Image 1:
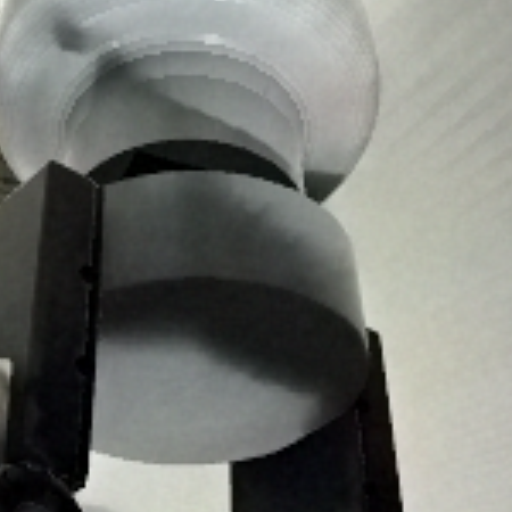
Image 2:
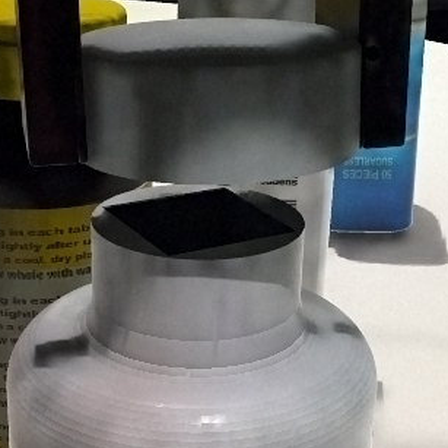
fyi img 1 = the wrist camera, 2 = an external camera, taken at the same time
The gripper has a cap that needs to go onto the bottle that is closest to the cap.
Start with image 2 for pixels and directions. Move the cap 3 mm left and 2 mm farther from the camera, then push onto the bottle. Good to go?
No. Tilt the cap's back end 3° right, pivoting on its leading end. Then make that move, and push it straight on.
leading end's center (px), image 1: [189, 281]
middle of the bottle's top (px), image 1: [185, 227]
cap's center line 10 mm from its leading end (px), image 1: [190, 351]
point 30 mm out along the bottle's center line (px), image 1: [187, 422]
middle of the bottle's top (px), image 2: [199, 218]
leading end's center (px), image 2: [218, 143]
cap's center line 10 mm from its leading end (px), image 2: [217, 72]
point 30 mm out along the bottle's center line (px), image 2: [203, 10]
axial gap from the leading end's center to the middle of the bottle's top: 12 mm
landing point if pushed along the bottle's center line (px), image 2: [216, 225]
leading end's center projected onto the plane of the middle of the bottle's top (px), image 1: [188, 208]
